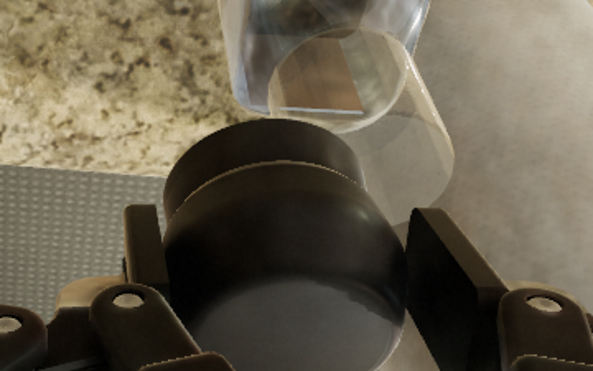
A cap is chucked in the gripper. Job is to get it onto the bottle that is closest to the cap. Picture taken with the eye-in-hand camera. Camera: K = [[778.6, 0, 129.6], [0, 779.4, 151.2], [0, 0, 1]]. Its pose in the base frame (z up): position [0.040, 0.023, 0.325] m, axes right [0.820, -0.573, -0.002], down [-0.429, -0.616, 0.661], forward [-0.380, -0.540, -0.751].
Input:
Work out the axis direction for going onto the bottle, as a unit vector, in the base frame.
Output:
[0.00, 0.00, -1.00]
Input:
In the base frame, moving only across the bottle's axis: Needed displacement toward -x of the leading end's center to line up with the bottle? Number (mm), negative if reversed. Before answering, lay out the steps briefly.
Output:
Move to the right ≈ 26.8 mm, along [0.96, -0.27, 0.00]
Move further from the camera ≈ 21.5 mm, along [-0.27, -0.96, 0.00]
x: 26.8 × 0.96 + 21.5 × -0.27 = 19.9 mm
Answer: -19.9
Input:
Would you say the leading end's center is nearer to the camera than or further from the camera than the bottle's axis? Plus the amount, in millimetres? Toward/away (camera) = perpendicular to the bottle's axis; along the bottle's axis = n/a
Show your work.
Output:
Leading end at (262, 196), bottle at (370, 178)
Gap along the axis ≈ 18.7 mm
Pushed straight on, it lands at (253, 145)
Its miss has a component of 59.6 px nearer to the camera
Scale that way ≈ 2.77 px/mm
Offset = 59.6 / 2.77 = 21.5 mm
Answer: Nearer, 21.5 mm
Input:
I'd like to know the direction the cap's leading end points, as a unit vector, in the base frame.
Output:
[-0.02, -0.02, -1.00]
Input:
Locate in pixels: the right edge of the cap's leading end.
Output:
(363, 172)
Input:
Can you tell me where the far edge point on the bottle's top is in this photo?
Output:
(380, 230)
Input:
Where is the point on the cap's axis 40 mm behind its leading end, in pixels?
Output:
(288, 334)
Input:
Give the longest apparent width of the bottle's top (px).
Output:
168 px
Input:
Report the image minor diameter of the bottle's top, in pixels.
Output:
112 px
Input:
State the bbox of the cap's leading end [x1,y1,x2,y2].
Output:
[163, 117, 363, 263]
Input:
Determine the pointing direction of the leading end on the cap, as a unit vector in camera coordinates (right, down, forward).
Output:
[0.00, -0.64, 0.77]
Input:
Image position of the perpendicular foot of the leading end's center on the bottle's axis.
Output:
(387, 230)
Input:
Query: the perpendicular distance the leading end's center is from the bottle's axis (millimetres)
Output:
34.3 mm
